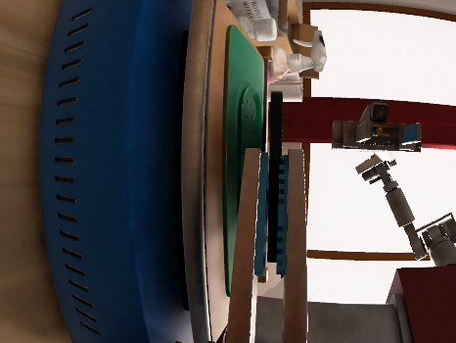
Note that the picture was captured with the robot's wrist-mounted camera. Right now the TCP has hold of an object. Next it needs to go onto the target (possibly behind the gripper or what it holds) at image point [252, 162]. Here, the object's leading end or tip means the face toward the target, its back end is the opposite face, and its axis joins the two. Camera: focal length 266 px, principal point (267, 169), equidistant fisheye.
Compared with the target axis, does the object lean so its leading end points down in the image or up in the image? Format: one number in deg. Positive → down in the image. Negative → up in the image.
1

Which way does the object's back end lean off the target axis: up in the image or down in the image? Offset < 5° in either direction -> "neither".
neither

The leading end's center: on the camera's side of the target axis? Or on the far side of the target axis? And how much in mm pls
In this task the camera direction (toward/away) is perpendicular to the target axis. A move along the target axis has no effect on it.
Hard to tell from this view: somewhere between 5.0 mm to the camera's side and 7.0 mm to the far side. I'd look again from closer, or from another side.

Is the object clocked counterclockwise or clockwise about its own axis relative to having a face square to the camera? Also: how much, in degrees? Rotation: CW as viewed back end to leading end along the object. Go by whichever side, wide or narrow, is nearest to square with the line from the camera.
counterclockwise, 6°

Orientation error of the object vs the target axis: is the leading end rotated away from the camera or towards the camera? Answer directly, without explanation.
towards

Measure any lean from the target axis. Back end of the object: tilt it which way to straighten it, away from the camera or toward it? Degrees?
Toward the camera, 9°
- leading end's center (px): (273, 162)
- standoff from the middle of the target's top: 14.4 mm
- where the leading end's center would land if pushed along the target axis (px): (253, 162)
